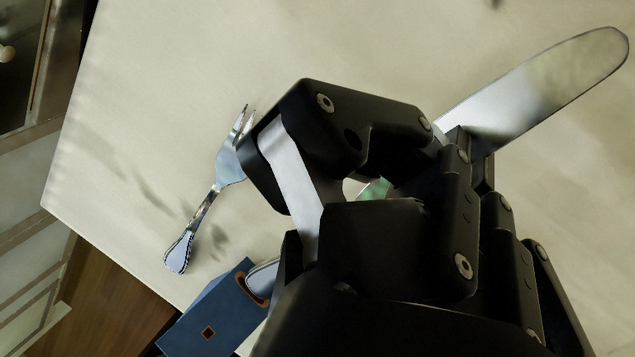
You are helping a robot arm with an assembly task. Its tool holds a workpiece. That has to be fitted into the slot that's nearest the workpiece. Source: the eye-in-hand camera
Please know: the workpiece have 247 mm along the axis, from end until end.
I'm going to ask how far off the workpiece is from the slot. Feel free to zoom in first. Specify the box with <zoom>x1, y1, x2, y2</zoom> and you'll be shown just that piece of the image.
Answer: <zoom>220, 240, 320, 340</zoom>
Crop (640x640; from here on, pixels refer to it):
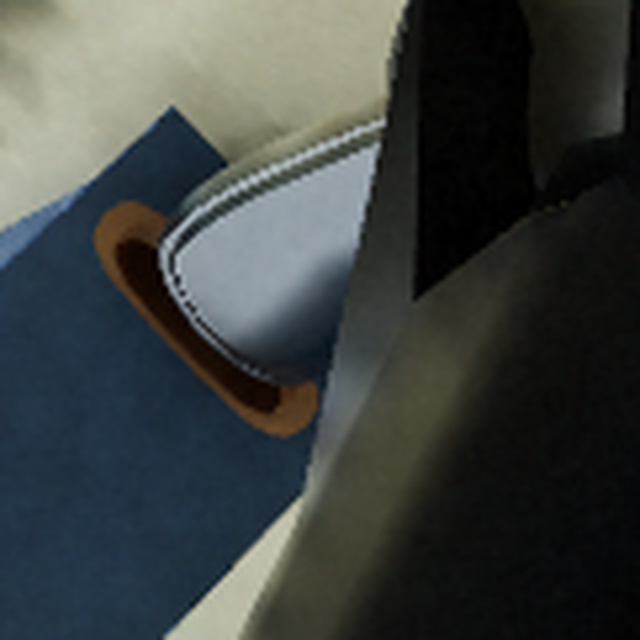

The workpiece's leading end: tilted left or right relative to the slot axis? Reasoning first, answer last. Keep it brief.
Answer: Leading end at (208, 322)
30 mm back along its center line: (342, 229)
If it were straight, that would be at (245, 288)
The difference has a component of 97.6 px right
At about 10.23 px/mm, that's 97.6 / 10.23 = 9.5 mm
Its rear end leans asin(9.5 / 30) = 18° that way, so its leading end points left
Final answer: left

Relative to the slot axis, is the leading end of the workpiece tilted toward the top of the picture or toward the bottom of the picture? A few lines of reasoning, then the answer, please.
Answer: Leading end at (208, 322)
30 mm back along its center line: (342, 229)
If it were straight, that would be at (245, 288)
The difference has a component of 64.9 px toward the top of the picture
At about 10.45 px/mm, that's 64.9 / 10.45 = 6.2 mm
Its rear end leans asin(6.2 / 30) = 12° that way, so its leading end points toward the bottom of the picture
Final answer: down

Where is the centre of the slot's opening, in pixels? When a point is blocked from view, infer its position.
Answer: (206, 318)

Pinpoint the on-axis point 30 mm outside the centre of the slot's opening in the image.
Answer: (242, 283)

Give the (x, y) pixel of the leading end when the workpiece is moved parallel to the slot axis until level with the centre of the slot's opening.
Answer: (206, 324)
